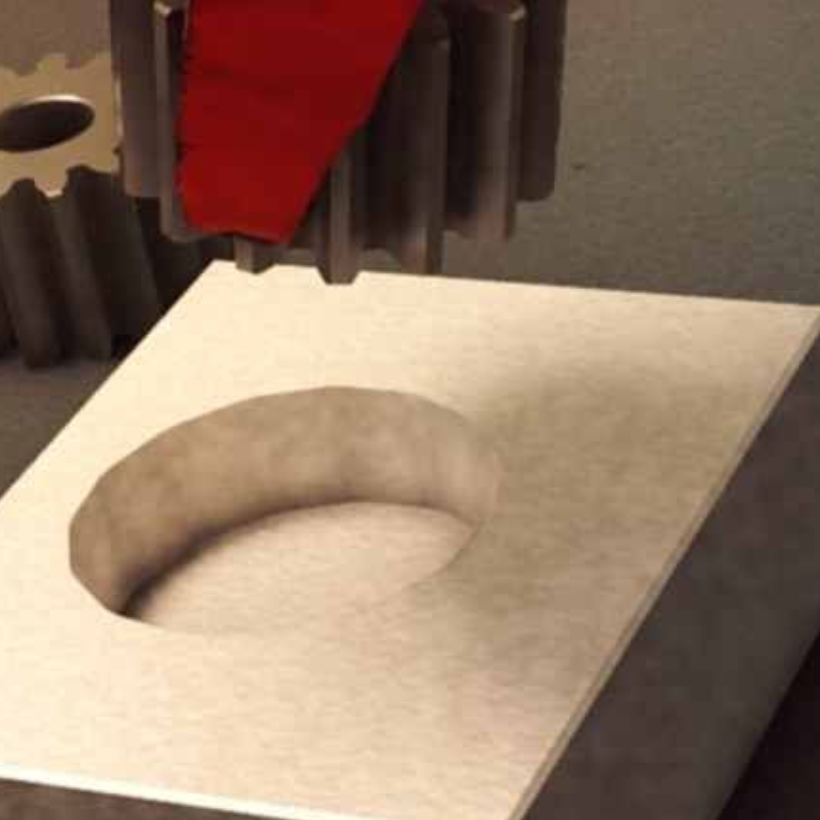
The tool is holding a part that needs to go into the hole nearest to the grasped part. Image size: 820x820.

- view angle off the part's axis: 54 deg

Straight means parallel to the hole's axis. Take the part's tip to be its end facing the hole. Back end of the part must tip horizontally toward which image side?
Left

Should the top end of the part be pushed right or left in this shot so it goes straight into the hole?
Left.
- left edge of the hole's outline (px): (65, 552)

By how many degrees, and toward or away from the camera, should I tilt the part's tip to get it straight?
10 degrees, toward the camera.

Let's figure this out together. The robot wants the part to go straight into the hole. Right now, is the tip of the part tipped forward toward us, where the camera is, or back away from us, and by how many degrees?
Back away from us, 10 degrees.
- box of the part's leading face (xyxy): [116, 30, 556, 288]
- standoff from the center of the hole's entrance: 0.0391 m
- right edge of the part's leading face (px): (555, 137)

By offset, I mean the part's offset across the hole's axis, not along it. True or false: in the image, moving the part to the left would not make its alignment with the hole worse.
True

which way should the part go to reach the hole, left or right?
left
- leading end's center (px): (338, 152)
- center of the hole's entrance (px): (283, 504)
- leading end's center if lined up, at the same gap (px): (203, 168)

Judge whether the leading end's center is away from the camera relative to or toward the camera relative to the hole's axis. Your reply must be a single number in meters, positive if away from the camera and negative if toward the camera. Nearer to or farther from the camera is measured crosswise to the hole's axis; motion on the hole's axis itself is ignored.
-0.0025

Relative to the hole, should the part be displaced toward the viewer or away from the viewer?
Away from the viewer
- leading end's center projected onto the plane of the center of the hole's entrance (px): (409, 490)
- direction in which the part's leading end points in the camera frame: [-0.06, 0.74, 0.67]
